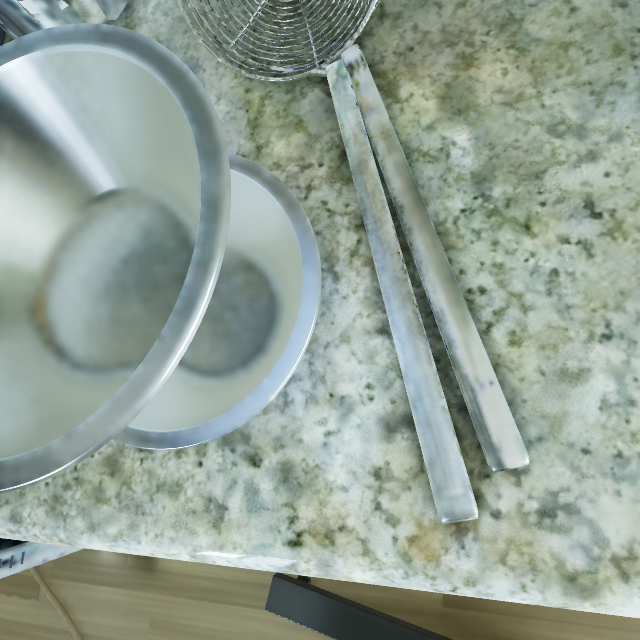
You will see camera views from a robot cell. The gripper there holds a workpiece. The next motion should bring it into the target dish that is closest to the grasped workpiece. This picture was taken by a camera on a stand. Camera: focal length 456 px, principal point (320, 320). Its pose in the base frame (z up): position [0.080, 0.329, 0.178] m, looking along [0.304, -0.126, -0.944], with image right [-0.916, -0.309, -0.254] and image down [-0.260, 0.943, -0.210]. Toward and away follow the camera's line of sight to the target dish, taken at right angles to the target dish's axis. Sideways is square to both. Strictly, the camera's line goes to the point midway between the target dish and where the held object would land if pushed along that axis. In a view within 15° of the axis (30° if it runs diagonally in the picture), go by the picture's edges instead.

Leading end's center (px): (120, 283)
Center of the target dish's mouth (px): (170, 289)
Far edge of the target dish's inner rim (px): (72, 245)
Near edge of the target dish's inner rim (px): (288, 342)
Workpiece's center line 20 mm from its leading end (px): (80, 266)
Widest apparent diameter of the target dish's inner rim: 279 px
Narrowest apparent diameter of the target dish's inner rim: 234 px
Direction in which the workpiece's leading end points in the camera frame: [0.28, 0.21, 0.94]
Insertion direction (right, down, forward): [0.25, 0.21, 0.94]
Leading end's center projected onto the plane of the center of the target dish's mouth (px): (168, 303)

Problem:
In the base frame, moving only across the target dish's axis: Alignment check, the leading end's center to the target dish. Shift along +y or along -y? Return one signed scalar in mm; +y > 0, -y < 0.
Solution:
-6.3

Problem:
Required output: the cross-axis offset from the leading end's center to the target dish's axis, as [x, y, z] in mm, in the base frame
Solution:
[1.6, -6.3, 0.0]

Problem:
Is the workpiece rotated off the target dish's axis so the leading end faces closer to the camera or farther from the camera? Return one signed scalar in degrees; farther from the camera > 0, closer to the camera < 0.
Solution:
-1.5

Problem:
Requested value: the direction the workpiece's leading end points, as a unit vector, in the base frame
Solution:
[-0.03, 0.00, -1.00]
